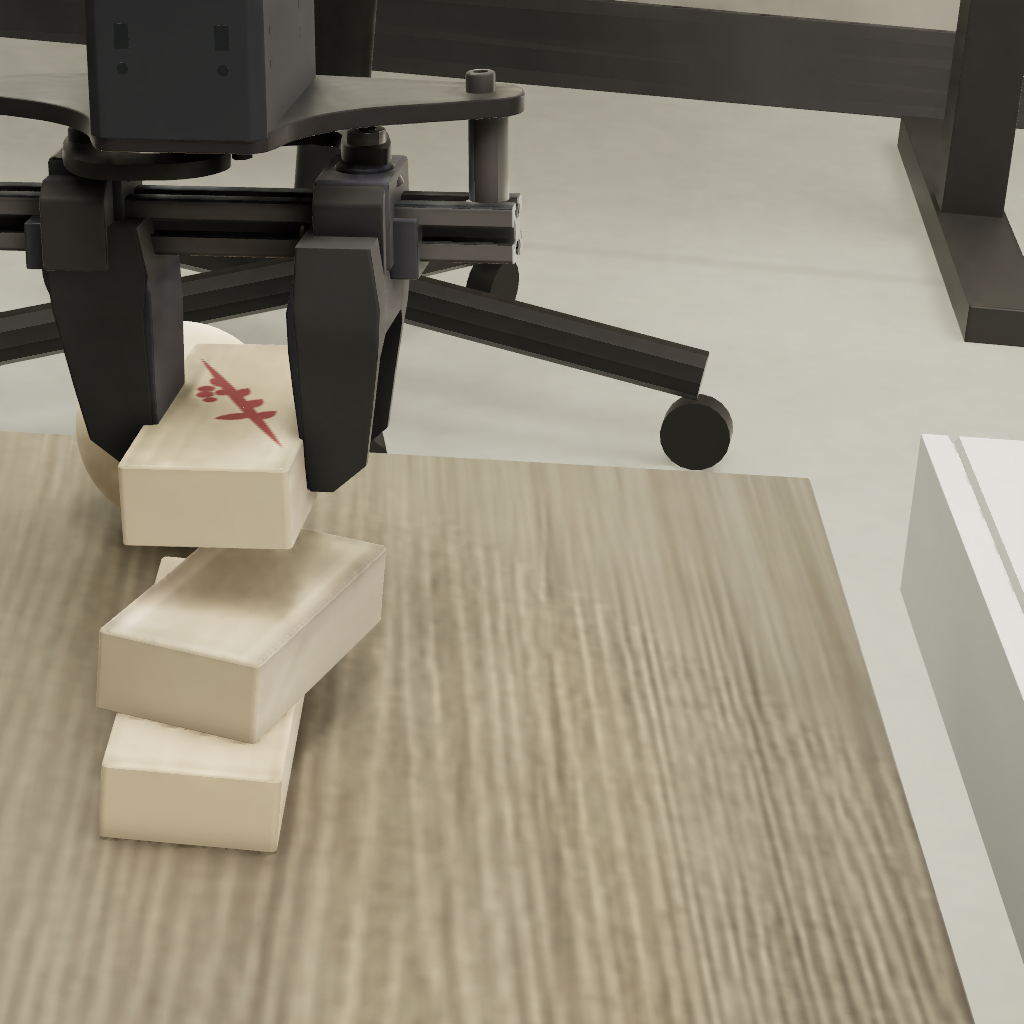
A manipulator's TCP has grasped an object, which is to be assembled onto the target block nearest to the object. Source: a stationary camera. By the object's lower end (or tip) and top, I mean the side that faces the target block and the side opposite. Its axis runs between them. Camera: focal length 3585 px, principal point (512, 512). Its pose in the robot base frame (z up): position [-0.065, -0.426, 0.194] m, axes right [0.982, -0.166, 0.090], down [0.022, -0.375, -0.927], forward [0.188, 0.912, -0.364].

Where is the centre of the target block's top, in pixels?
(247, 584)
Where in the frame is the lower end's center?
(243, 480)
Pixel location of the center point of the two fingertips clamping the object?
(239, 453)
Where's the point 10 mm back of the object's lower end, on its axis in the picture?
(240, 427)
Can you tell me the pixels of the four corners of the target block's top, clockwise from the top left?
(94, 627), (236, 511), (390, 544), (260, 665)
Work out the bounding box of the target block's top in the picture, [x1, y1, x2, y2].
[94, 511, 390, 665]
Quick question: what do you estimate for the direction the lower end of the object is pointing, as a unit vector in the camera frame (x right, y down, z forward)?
[0.03, 0.93, 0.38]
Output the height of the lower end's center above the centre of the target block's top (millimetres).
13.5 mm
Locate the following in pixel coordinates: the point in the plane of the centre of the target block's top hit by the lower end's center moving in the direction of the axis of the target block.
(238, 551)
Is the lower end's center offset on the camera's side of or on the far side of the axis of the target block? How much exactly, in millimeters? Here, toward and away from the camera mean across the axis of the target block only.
far side, 14.7 mm
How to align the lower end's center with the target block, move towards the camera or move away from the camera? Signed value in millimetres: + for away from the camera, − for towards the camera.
-14.7
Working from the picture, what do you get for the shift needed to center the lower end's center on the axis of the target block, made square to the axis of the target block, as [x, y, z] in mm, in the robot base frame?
[0.2, -14.8, 0.0]
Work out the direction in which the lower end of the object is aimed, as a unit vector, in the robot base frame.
[0.12, -0.01, -0.99]
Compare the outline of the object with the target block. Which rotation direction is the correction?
Clockwise
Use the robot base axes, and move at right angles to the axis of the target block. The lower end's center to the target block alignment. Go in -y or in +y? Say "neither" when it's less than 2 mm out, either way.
-y
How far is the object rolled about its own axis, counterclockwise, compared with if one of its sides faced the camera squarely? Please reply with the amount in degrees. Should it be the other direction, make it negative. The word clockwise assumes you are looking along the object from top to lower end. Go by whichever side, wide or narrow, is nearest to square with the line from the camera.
-13
